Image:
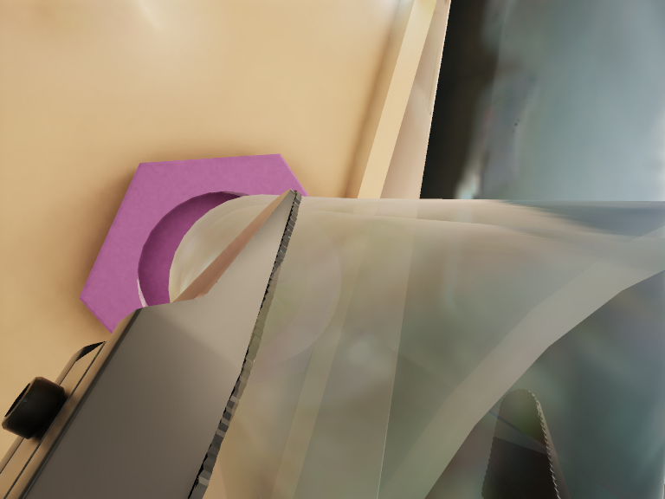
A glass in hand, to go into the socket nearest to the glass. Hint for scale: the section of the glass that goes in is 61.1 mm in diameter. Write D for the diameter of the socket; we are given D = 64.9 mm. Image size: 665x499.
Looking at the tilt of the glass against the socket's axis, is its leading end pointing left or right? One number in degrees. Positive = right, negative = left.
-1

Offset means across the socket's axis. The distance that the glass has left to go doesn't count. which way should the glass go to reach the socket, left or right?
left

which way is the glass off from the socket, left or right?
right

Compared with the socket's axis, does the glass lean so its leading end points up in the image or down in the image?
Up

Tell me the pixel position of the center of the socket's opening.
[228, 276]

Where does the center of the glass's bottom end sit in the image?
[261, 283]

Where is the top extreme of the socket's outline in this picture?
[226, 191]

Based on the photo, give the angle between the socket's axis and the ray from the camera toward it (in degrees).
12 deg

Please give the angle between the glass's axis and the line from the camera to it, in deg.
18 deg

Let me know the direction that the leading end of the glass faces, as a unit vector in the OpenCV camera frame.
[-0.37, -0.14, 0.92]

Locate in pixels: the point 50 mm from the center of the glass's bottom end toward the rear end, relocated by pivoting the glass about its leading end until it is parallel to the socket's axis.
[307, 314]

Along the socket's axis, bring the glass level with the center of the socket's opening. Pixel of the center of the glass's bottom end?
[245, 272]
